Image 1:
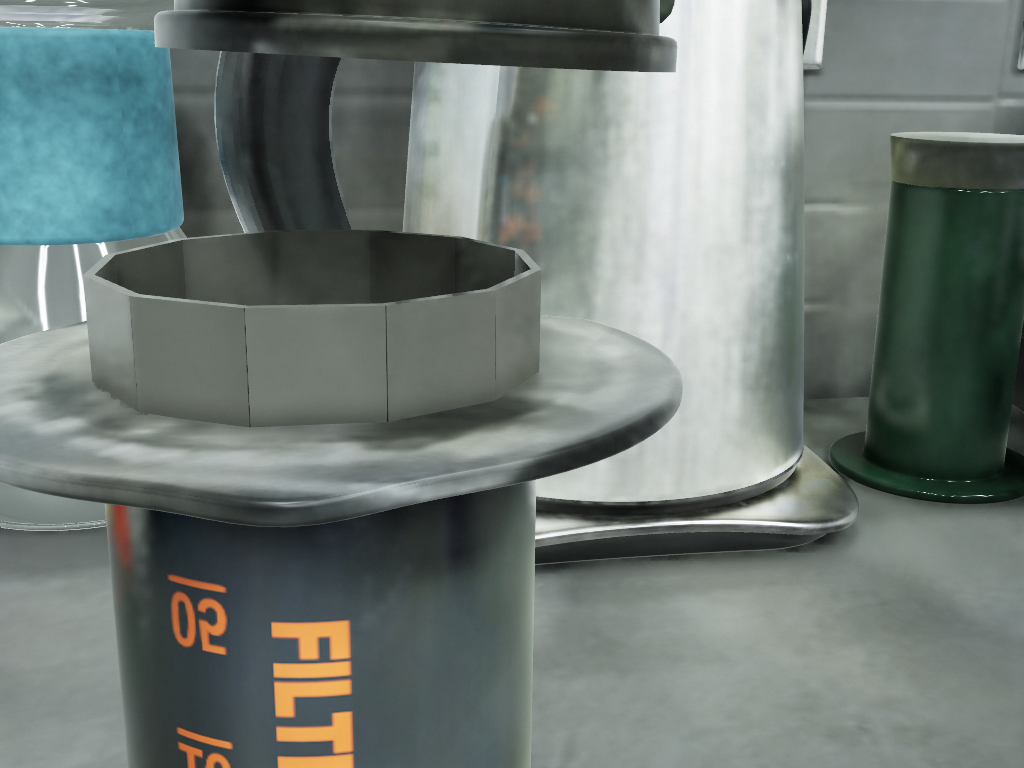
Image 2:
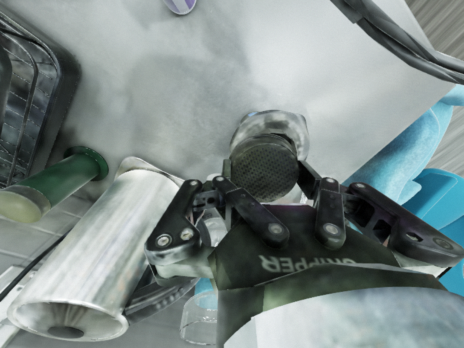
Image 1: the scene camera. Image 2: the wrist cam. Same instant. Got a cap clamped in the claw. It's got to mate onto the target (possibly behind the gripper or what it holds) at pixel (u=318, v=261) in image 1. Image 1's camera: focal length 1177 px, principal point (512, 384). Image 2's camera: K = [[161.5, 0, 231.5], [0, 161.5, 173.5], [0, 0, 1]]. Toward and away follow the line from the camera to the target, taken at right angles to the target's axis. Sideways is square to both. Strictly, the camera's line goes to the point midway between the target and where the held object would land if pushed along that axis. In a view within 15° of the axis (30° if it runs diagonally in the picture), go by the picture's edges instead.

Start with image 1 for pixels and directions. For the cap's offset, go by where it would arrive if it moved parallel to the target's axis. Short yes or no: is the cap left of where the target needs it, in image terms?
No

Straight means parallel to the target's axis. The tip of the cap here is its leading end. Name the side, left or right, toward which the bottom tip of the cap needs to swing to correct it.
right

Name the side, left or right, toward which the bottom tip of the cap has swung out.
left

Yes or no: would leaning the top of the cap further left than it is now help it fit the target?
yes

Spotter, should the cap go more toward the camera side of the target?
Yes

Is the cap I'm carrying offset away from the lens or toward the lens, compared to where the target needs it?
It's offset away from the lens.

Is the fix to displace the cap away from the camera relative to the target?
No
